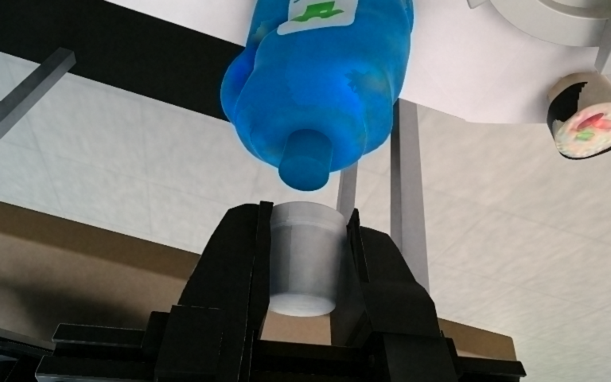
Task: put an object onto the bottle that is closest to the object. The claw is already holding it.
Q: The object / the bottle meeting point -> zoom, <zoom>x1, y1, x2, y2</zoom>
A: <zoom>170, 120, 410, 360</zoom>
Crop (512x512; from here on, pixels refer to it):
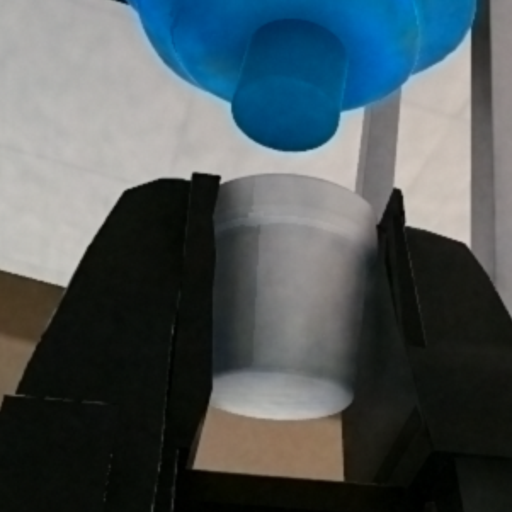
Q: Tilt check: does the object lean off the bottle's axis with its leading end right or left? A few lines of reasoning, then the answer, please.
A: Leading end at (285, 220)
20 mm back along its center line: (276, 365)
If it were straight, that would be at (261, 356)
The difference has a component of 17.2 px right
At about 8.33 px/mm, that's 17.2 / 8.33 = 2.1 mm
Its rear end leans asin(2.1 / 20) = 6° that way, so its leading end points left
=> left
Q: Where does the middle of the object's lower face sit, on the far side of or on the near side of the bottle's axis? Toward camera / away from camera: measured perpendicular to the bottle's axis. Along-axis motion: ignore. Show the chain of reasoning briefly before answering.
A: Leading end at (285, 220), bottle at (284, 117)
Gap along the axis ≈ 13.4 mm
Pushed straight on, it lands at (299, 146)
Its miss has a component of 25.4 px to the far side
Scale that way ≈ 4.64 px/mm
Offset = 25.4 / 4.64 = 5.5 mm
=> far side
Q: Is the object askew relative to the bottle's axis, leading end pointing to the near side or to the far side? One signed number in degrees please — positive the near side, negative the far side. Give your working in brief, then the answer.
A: Leading end at (285, 220)
20 mm back along its center line: (276, 365)
If it were straight, that would be at (261, 356)
The difference has a component of 7.7 px to the far side
At about 3.76 px/mm, that's 7.7 / 3.76 = 2.0 mm
Its rear end leans asin(2.0 / 20) = 6° that way, so its leading end points to the near side
=> +6
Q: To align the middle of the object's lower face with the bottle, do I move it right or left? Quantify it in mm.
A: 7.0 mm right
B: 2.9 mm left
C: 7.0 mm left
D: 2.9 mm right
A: B
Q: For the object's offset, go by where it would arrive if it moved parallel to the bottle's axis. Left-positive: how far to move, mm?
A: 2.9 mm
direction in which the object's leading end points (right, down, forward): [0.05, -0.83, 0.56]
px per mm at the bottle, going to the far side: 4.8
